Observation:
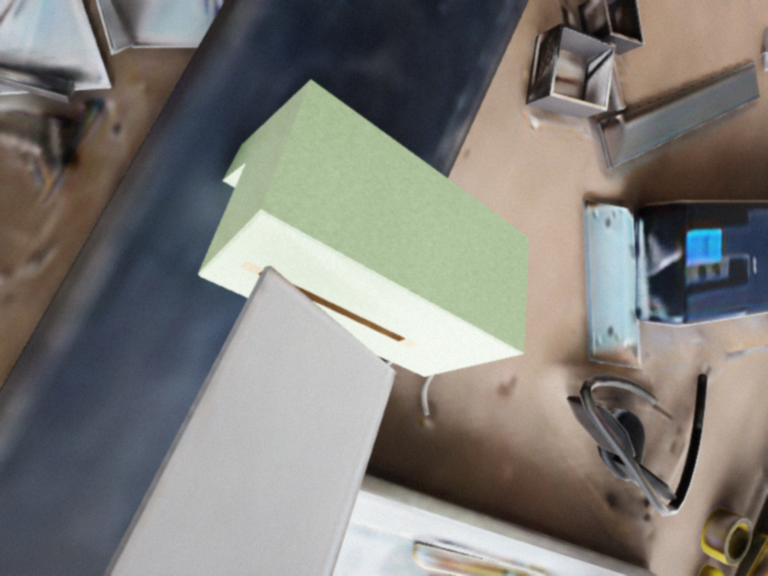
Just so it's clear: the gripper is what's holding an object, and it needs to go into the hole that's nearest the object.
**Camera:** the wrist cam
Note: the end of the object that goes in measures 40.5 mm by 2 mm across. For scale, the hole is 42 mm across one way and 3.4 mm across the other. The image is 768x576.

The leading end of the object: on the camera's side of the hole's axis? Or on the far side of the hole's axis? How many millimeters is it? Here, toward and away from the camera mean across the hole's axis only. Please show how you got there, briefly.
Leading end at [339, 321], hole at [337, 309]
Gap along the axis ≈ 10.4 mm
Pushed straight in, it lands at [349, 278]
Its miss has a component of 32.4 px towards the camera
Scale that way ≈ 1.93 px/mm
Offset = 32.4 / 1.93 = 16.8 mm
Final answer: 16.8 mm to the camera's side
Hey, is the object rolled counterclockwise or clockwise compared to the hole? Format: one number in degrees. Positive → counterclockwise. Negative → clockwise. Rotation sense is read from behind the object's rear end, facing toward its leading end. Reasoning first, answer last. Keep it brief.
Across its leading end, its midline runs from [267, 265] to [395, 366]
Matched to the hole, that would run from [253, 270] to [410, 364]
So it's rolled about 14° clockwise
Final answer: -14
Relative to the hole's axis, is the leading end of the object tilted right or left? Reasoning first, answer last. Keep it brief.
Leading end at [339, 321]
30 mm back along its center line: [281, 469]
If it were straight, that would be at [300, 474]
The difference has a component of 20.2 px left
At about 5.72 px/mm, that's 20.2 / 5.72 = 3.5 mm
Its rear end leans asin(3.5 / 30) = 7° that way, so its leading end points right
Final answer: Right
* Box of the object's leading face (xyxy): [263, 264, 398, 366]
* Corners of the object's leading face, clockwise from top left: [263, 265], [270, 264], [398, 366], [392, 366]
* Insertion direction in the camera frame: [0.18, -0.86, 0.48]
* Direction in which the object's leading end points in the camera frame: [0.29, -0.83, 0.48]
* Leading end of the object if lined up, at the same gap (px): [327, 347]
